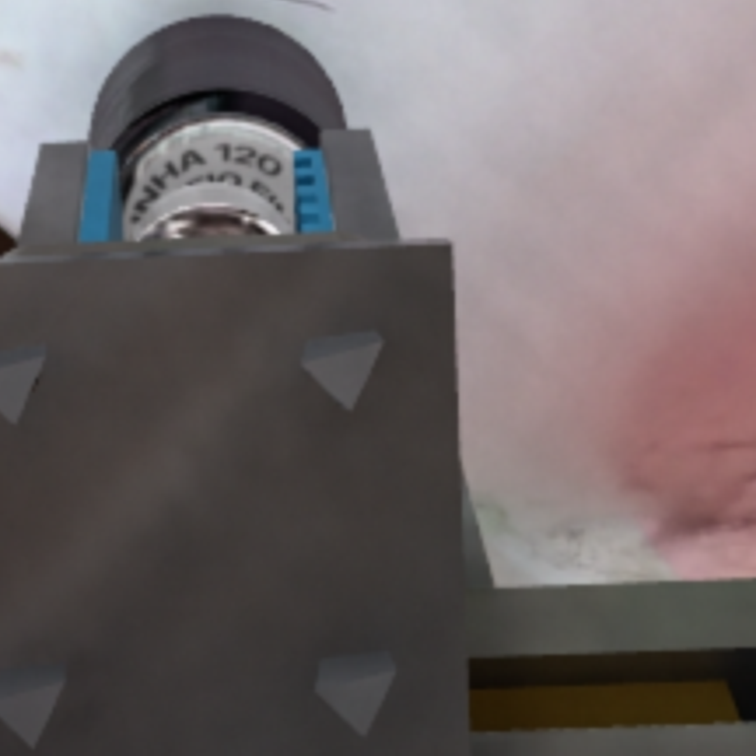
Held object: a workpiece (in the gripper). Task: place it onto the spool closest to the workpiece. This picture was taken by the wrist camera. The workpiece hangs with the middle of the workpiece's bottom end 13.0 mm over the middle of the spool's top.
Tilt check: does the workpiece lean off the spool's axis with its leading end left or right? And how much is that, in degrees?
Hard to tell from this view: somewhere between 18 deg left and 10 deg right. A closer look or another angle would help.
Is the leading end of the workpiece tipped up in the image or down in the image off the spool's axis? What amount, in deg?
Unclear from this view: somewhere between 25 deg up and 4 deg down. I'd look again from closer, or from another side.
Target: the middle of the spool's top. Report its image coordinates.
[223, 238]
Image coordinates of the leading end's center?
[212, 261]
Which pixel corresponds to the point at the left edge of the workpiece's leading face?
[126, 260]
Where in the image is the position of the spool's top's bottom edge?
[223, 358]
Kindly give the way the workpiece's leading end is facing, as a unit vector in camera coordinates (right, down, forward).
[0.02, -0.32, 0.95]
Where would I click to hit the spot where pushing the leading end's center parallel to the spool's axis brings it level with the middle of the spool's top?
[211, 242]
